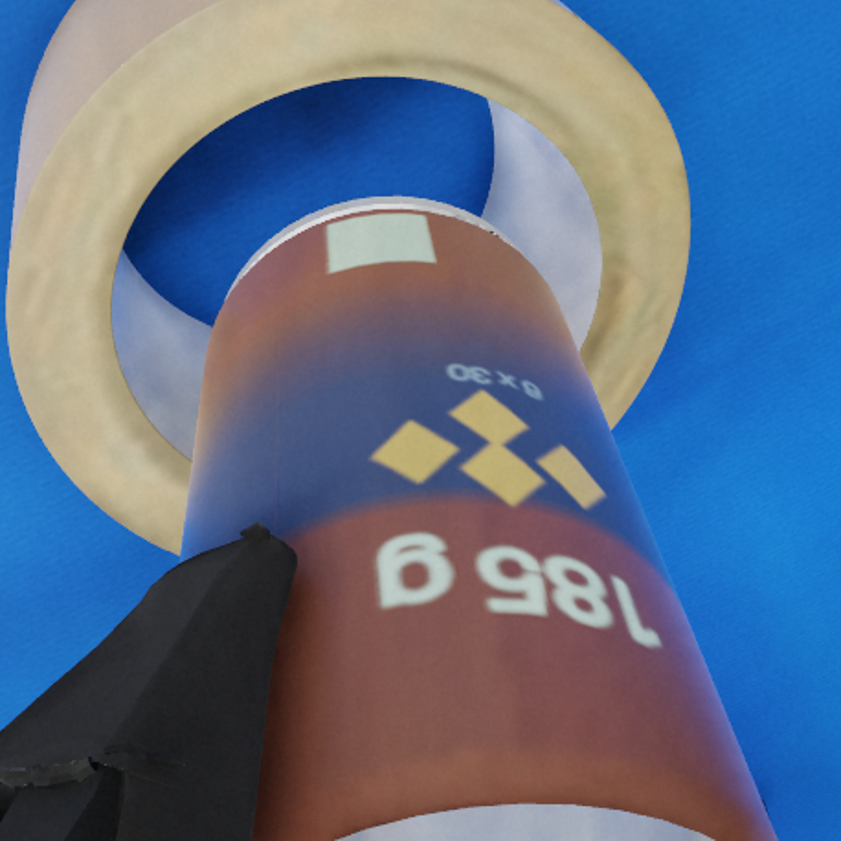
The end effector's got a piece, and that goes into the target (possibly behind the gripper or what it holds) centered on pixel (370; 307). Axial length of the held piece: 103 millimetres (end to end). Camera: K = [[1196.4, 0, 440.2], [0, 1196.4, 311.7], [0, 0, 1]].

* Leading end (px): (387, 354)
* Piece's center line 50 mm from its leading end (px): (417, 583)
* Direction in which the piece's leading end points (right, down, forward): [-0.11, -0.48, 0.87]
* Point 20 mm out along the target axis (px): (402, 376)
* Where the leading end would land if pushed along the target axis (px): (369, 314)
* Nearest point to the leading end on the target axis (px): (388, 347)

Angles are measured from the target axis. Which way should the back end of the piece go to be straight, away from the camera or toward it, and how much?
Away from the camera, 5 degrees.

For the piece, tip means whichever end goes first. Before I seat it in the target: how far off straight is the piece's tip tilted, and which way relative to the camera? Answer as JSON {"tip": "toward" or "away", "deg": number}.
{"tip": "away", "deg": 5}

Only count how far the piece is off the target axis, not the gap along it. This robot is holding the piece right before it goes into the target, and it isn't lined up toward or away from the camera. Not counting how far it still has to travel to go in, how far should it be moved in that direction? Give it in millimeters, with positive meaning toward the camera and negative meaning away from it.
+1.0 mm

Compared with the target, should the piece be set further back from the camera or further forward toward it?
Further forward

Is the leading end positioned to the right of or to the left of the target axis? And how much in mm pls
Left, 0.6 mm

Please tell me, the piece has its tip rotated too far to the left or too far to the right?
Too far to the right.

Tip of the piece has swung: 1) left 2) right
2
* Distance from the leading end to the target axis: 1.2 mm
